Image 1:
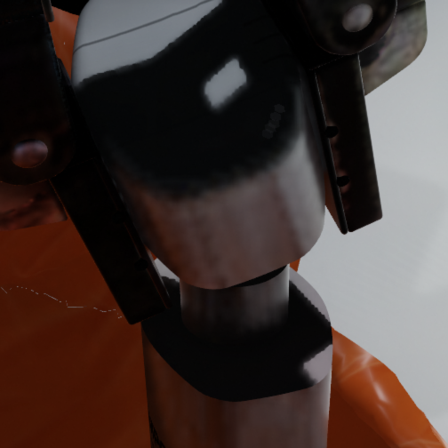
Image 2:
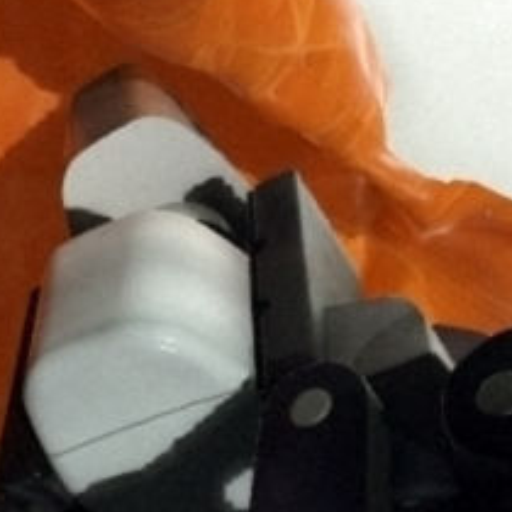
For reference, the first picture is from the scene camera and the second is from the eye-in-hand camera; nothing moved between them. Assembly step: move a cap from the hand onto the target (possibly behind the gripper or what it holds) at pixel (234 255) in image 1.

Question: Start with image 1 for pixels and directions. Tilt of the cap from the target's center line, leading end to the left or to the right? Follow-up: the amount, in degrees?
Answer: 12 deg right
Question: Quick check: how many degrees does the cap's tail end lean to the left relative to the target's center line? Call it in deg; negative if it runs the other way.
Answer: +12
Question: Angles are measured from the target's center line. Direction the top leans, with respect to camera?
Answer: Toward the camera.
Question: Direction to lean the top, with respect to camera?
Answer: Away from the camera.
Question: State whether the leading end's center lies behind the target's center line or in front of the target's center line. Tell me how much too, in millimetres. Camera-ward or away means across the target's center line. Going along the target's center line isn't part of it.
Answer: 3 mm in front
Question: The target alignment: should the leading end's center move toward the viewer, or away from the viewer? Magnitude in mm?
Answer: 3 mm away
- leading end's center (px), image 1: (215, 165)
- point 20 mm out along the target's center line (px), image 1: (233, 145)
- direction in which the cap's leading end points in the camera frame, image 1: [0.12, 0.56, 0.82]
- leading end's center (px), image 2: (190, 344)
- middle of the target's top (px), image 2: (188, 276)
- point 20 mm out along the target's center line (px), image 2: (204, 322)
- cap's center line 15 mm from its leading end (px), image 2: (187, 430)
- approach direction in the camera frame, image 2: [-0.13, -0.34, 0.93]
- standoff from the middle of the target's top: 18 mm
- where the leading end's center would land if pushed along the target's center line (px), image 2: (177, 300)
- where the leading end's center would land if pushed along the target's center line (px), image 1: (217, 266)
